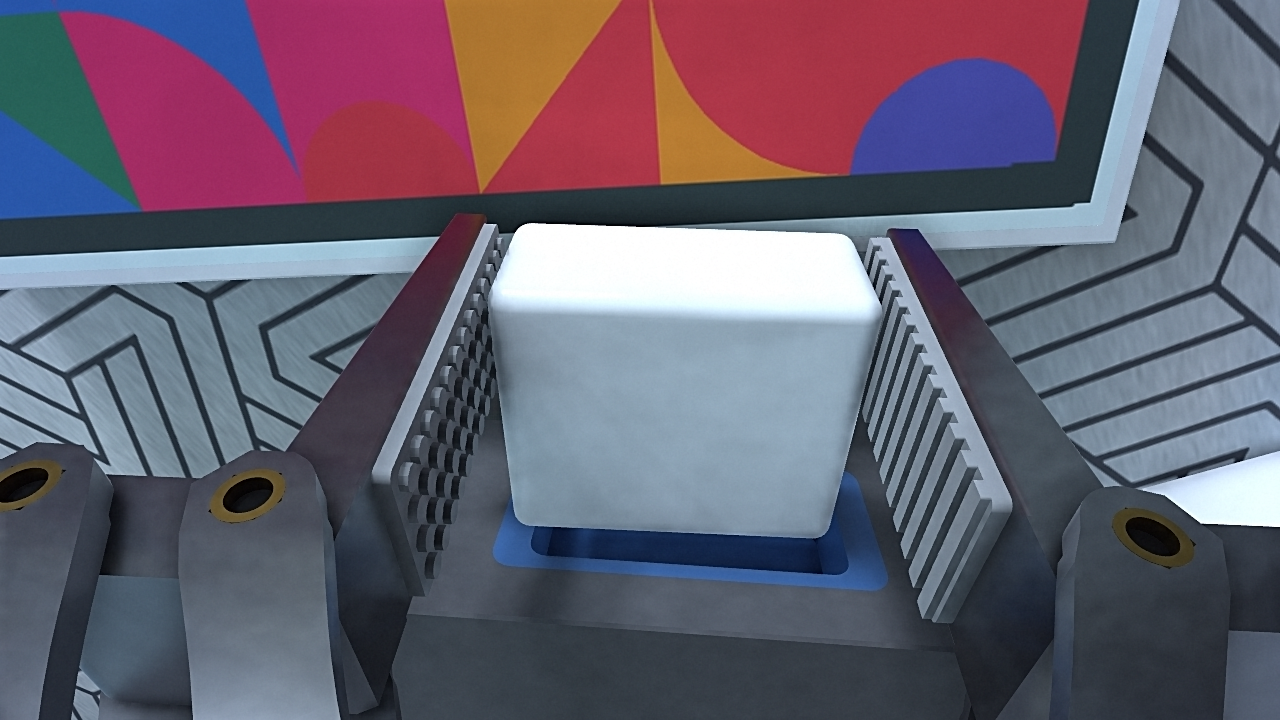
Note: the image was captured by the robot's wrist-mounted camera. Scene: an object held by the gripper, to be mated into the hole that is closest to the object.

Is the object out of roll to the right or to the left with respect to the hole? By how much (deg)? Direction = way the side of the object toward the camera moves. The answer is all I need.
right, 1°

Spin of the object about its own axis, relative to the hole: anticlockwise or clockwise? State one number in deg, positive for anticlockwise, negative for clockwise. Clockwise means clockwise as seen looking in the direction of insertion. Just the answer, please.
1
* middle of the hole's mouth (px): (688, 512)
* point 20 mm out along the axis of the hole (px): (695, 432)
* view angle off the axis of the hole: 49°
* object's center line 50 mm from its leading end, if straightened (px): (686, 246)
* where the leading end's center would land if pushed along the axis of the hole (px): (668, 519)
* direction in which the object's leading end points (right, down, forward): [-0.02, 0.81, 0.58]
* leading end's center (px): (670, 487)
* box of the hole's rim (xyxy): [527, 460, 852, 576]
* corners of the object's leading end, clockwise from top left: (537, 439), (806, 450), (826, 544), (515, 530)
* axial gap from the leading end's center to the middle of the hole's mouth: 8.2 mm

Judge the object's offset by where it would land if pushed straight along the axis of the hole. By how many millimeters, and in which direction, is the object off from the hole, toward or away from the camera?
2.4 mm toward the camera

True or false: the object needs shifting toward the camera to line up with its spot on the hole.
False

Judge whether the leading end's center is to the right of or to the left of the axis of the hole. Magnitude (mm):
left, 3.9 mm

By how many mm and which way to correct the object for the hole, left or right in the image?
3.9 mm right

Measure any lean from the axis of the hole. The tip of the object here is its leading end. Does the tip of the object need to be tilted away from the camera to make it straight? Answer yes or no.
no

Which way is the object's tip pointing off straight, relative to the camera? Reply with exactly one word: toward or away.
away
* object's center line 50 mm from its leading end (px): (683, 260)
